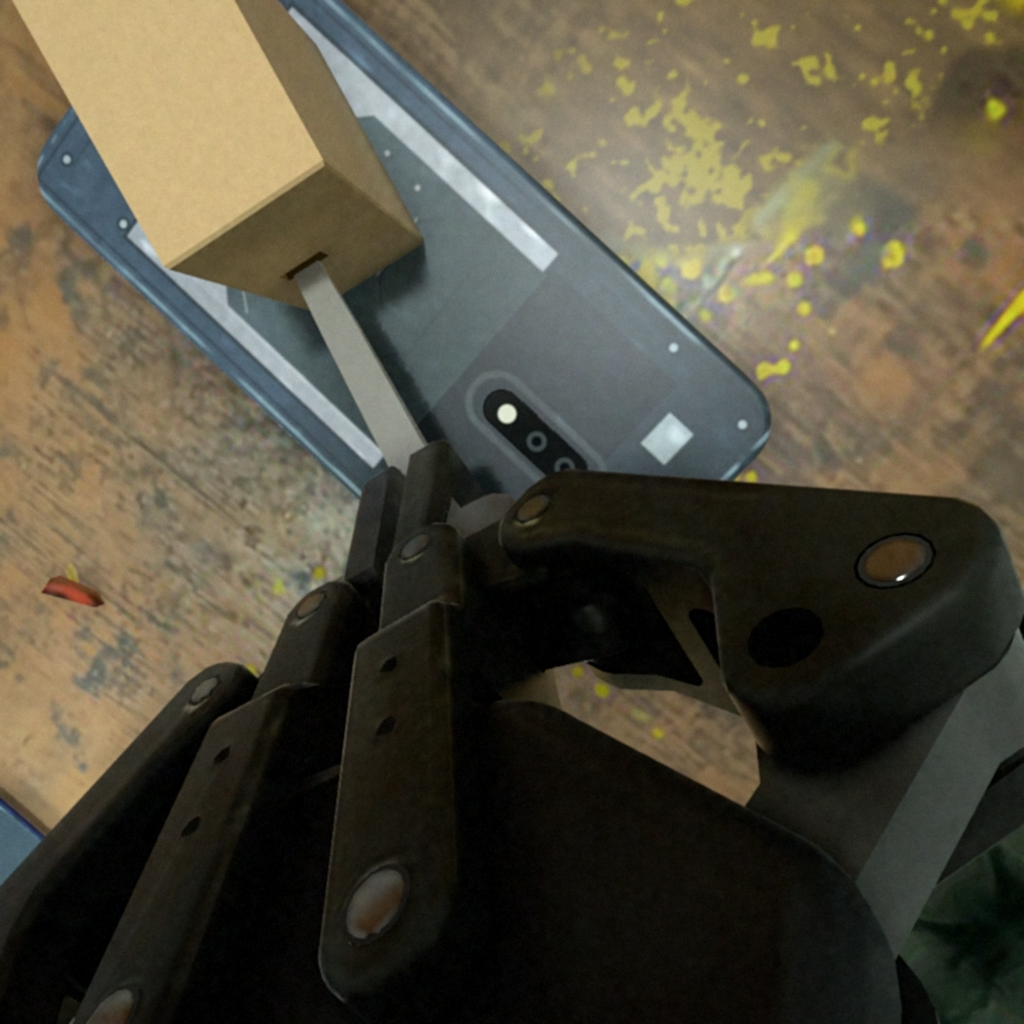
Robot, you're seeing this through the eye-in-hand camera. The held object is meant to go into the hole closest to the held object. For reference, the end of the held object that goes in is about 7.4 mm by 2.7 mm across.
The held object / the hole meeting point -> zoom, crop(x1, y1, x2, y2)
crop(160, 230, 400, 470)
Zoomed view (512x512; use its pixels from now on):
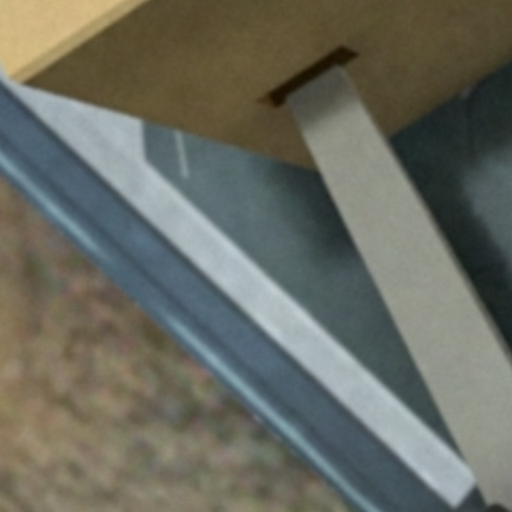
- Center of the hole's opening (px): [308, 77]

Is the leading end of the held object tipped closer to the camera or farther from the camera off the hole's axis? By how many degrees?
Farther, 5°

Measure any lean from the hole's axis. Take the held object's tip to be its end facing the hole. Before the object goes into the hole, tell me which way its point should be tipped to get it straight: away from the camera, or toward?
Toward
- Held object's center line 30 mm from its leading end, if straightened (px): [479, 377]
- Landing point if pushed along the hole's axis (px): [311, 77]
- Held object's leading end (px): [315, 84]
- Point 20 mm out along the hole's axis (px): [418, 274]

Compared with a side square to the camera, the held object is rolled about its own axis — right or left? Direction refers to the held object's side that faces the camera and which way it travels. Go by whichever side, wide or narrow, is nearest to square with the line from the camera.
Left
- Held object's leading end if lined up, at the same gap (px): [311, 84]
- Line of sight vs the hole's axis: 72°

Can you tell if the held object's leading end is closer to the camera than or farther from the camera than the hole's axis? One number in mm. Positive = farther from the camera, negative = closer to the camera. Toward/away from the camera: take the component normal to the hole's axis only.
+0.5
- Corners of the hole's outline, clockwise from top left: [254, 101], [341, 45], [361, 54], [276, 109]

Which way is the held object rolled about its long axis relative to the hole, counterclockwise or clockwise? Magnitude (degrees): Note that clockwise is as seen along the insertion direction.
Clockwise, 1°

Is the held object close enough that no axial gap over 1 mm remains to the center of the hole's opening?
Yes
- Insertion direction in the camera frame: [-0.49, -0.87, -0.04]
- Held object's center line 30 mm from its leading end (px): [473, 374]
